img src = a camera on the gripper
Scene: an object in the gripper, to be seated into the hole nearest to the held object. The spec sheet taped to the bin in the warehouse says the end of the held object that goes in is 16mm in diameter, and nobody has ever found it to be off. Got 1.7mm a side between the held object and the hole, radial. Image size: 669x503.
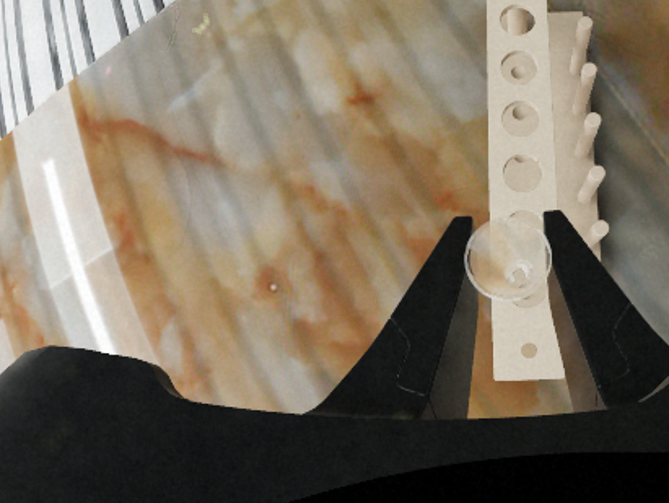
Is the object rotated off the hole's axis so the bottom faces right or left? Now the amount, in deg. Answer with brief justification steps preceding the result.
Bottom at (520, 274)
50 mm back along its center line: (518, 272)
If it were straight, that would be at (519, 267)
The difference has a component of 1.3 px left
At about 2.54 px/mm, that's 1.3 / 2.54 = 0.5 mm
Its top leans asin(0.5 / 50) = 1° that way, so its bottom points right
Final answer: Right, 1°
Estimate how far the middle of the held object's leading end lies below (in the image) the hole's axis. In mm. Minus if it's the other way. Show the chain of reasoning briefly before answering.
Bottom at (520, 274), hole at (526, 287)
Gap along the axis ≈ 3.1 mm
Pushed straight in, it lands at (520, 274)
Its miss has a component of 13.1 px up in the image
Scale that way ≈ 2.04 px/mm
Offset = 13.1 / 2.04 = 6.4 mm
Final answer: -6.4
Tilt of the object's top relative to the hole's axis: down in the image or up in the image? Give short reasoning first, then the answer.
Bottom at (520, 274)
50 mm back along its center line: (518, 272)
If it were straight, that would be at (519, 267)
The difference has a component of 4.4 px down in the image
At about 2.49 px/mm, that's 4.4 / 2.49 = 1.8 mm
Its top leans asin(1.8 / 50) = 2° that way, so its bottom points up in the image
Final answer: Down
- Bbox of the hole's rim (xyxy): [506, 267, 547, 307]
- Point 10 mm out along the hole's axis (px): (526, 287)
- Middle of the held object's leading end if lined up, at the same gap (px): (526, 287)
